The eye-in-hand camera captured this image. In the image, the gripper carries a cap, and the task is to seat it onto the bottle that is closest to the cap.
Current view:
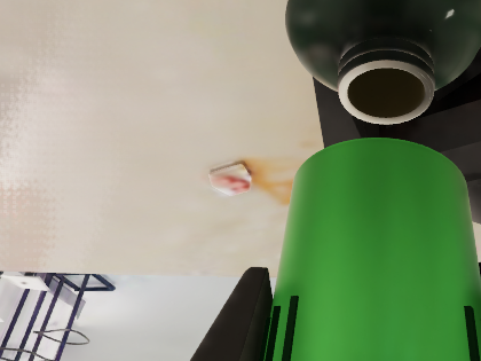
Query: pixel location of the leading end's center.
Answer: (378, 194)
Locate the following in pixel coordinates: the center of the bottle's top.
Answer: (386, 96)
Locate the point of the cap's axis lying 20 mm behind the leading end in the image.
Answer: (377, 285)
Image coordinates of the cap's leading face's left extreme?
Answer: (293, 192)
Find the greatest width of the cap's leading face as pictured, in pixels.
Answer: 175
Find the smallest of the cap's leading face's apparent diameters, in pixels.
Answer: 105
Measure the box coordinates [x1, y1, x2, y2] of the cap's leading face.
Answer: [292, 135, 467, 241]
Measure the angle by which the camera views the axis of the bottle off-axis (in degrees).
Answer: 49.1
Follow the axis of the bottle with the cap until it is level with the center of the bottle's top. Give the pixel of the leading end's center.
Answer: (379, 80)
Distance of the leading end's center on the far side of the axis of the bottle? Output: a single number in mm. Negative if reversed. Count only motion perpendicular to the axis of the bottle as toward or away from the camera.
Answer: -6
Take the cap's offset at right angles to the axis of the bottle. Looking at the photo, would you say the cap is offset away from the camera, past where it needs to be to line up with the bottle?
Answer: No
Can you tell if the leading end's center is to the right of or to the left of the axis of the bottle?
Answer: Left
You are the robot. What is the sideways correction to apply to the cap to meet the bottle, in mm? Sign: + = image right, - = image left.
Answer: +2 mm
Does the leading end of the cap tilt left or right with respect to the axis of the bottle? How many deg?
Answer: 0.5° right
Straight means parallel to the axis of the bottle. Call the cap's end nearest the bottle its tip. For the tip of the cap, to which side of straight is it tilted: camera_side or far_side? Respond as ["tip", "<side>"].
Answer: ["tip", "far_side"]
